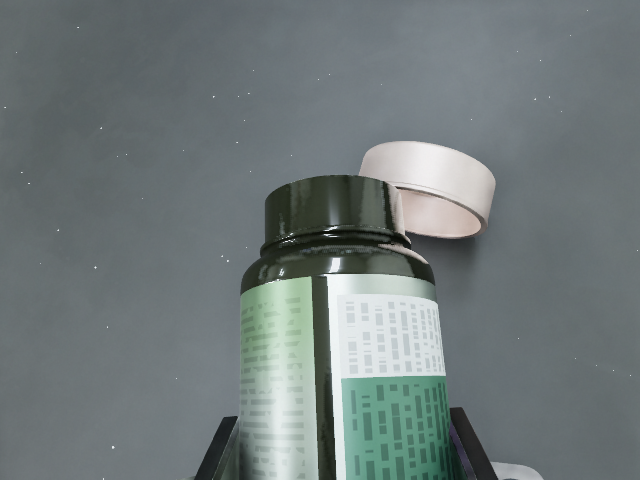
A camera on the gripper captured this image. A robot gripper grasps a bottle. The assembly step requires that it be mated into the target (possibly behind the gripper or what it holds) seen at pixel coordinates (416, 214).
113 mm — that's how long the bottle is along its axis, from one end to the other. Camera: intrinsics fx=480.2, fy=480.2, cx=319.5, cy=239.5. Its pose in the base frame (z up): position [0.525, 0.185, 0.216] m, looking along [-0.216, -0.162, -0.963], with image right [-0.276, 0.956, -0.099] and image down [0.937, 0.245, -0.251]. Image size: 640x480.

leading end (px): (332, 203)
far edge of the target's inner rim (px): (407, 230)
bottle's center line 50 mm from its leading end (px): (340, 348)
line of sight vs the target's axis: 72°
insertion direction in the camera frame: [0.28, -0.94, 0.22]
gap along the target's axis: 10.9 mm
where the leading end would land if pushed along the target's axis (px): (341, 175)
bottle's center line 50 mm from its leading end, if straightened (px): (291, 342)
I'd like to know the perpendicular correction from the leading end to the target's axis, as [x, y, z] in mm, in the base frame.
[0.2, 29.6, -23.1]
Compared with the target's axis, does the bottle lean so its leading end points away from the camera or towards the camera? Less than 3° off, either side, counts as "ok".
away
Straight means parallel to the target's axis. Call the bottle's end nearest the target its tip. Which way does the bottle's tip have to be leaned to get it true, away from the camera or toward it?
Toward
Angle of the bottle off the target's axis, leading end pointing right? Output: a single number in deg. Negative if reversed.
-19
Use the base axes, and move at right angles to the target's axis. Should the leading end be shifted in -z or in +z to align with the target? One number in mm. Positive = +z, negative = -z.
-23.1
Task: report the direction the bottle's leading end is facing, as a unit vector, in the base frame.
[-0.95, -0.32, -0.04]
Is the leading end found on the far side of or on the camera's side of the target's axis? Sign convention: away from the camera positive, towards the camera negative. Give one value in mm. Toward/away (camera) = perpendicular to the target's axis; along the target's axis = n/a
-21.0
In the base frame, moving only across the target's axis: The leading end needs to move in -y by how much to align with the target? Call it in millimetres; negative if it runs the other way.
-29.6
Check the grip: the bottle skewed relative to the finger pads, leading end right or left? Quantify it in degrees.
right, 1°
